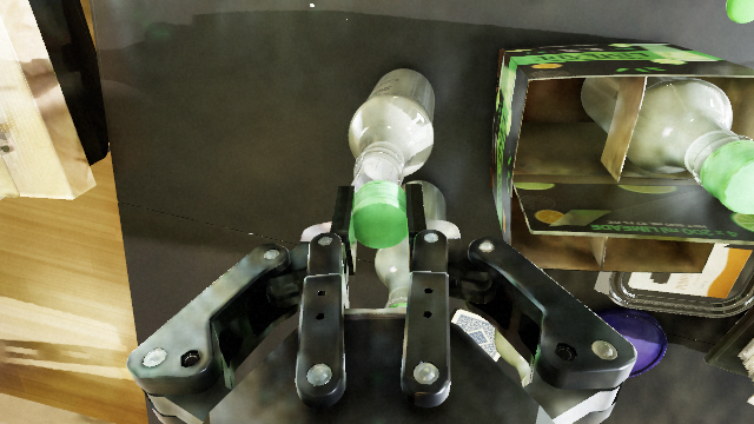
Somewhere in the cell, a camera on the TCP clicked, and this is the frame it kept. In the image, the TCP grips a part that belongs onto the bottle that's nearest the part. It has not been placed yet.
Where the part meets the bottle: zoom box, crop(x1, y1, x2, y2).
crop(310, 140, 430, 260)
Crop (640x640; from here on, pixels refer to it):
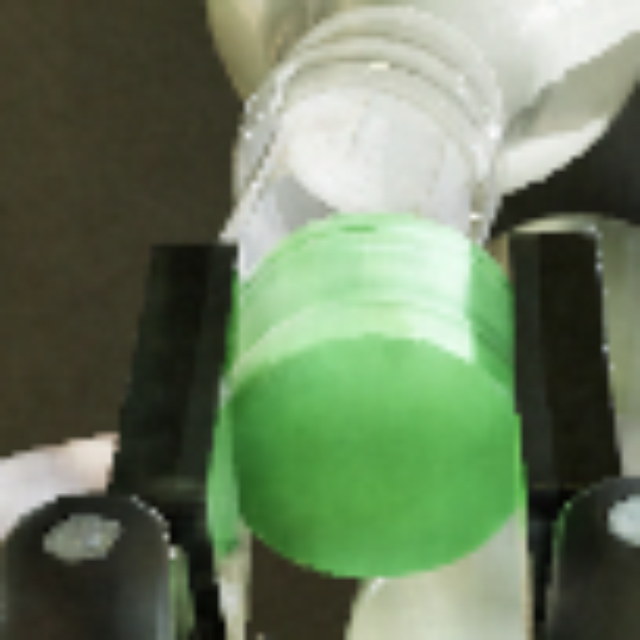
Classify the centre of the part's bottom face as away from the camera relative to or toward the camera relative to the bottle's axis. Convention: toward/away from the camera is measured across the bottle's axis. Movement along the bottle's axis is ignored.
away
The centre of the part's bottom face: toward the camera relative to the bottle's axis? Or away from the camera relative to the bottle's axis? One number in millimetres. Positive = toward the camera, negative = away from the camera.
-4
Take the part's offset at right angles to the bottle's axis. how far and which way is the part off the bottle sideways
5 mm right
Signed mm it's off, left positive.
-5 mm
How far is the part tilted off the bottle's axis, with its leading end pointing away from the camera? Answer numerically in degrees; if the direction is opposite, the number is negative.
-6
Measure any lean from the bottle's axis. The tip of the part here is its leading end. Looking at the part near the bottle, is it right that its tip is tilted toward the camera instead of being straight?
Yes
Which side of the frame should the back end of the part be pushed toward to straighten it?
Left
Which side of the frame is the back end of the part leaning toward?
Right
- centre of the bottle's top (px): (339, 256)
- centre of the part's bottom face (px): (376, 335)
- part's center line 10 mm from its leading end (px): (375, 407)
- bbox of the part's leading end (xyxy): [227, 210, 524, 451]
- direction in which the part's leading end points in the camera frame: [0.01, -0.60, 0.80]
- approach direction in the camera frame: [0.14, -0.48, 0.86]
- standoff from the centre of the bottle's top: 4 mm
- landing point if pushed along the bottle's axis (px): (381, 316)
